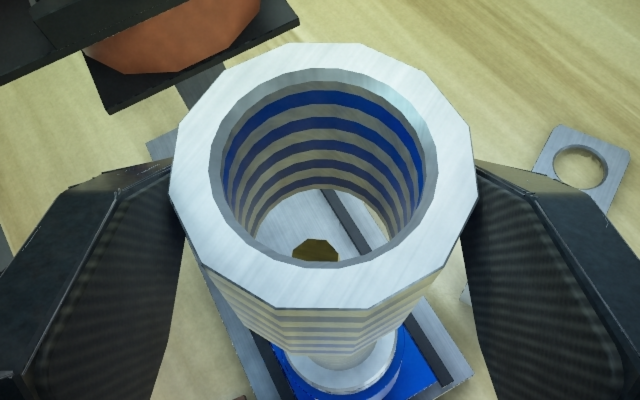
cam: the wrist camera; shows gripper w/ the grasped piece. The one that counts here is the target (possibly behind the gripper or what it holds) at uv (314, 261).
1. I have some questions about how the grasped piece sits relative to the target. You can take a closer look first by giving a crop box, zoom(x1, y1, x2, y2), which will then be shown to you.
zoom(170, 100, 470, 400)
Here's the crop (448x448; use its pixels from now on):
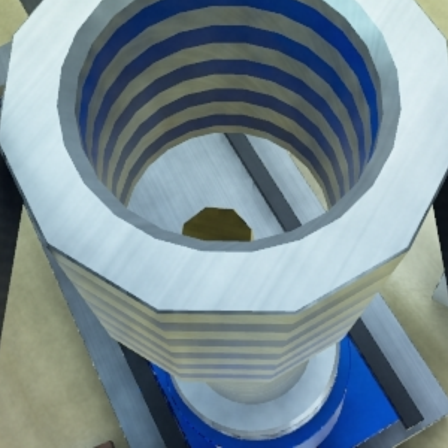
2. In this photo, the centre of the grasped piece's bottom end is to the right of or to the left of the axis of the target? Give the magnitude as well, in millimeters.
right, 2.4 mm
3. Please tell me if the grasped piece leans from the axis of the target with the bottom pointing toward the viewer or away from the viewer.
away
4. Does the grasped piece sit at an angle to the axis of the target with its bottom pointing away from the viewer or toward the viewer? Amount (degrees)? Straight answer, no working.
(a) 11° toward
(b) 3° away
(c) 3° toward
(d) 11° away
b
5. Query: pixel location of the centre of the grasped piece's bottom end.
[227, 228]
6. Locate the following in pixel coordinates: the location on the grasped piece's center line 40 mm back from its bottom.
[228, 106]
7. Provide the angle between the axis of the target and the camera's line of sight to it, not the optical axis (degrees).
21°
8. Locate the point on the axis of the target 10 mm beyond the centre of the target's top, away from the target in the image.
[207, 218]
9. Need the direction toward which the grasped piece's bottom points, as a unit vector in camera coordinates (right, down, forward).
[0.00, 0.42, 0.91]
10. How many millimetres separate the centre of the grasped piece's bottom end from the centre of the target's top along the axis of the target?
4.5 mm
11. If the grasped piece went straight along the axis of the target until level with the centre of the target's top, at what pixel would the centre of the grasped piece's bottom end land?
[230, 238]
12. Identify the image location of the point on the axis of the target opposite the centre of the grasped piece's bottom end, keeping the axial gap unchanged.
[212, 231]
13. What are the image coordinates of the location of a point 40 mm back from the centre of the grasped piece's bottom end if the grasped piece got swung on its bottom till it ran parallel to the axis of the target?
[188, 99]
